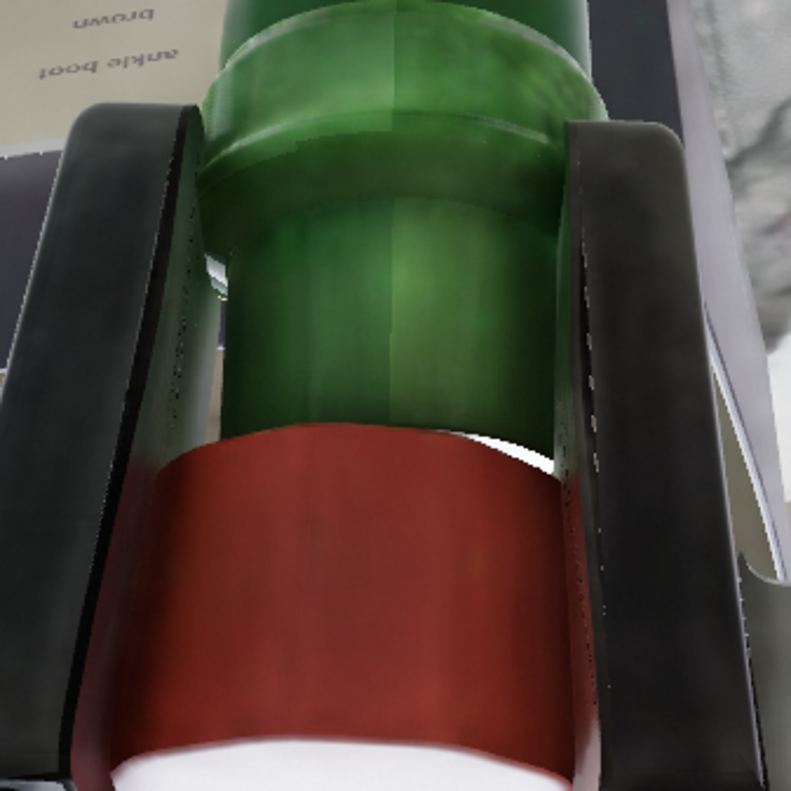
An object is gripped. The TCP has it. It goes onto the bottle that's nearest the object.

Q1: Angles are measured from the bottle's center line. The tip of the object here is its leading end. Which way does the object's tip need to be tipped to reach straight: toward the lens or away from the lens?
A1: Toward the lens, by 5°.

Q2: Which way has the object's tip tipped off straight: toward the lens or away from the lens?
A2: Away from the lens, by 5°.

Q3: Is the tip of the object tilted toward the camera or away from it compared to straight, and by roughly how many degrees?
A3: Away from the camera, 5°

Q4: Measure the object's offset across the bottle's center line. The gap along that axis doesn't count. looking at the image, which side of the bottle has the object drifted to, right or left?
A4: left

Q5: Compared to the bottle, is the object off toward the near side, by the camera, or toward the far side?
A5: Toward the near side, 3.0 mm.
